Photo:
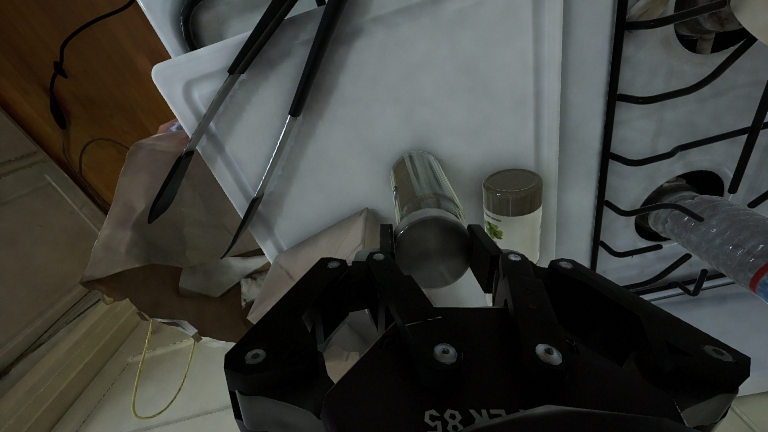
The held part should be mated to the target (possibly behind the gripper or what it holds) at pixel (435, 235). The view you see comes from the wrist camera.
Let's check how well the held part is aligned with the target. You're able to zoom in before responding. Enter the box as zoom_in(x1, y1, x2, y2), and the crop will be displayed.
zoom_in(340, 180, 500, 340)
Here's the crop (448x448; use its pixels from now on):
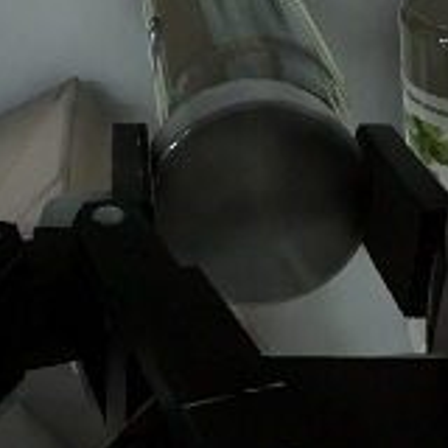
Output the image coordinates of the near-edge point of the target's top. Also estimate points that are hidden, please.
(244, 80)
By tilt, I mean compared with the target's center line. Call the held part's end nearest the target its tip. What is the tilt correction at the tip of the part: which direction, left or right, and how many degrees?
Right, 3°
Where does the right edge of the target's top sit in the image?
(356, 129)
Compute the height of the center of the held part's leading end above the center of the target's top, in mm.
7 mm
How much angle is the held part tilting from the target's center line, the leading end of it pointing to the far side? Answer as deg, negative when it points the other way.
13
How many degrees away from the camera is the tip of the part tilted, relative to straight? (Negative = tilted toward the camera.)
13°
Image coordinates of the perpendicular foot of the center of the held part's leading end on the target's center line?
(272, 175)
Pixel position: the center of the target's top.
(266, 155)
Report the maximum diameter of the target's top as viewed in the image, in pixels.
183 px
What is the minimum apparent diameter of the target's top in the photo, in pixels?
144 px
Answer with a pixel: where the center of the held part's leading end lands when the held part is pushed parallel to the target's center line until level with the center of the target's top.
(243, 161)
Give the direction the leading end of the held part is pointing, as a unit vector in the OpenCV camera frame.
[-0.02, -0.31, 0.95]
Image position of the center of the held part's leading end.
(249, 181)
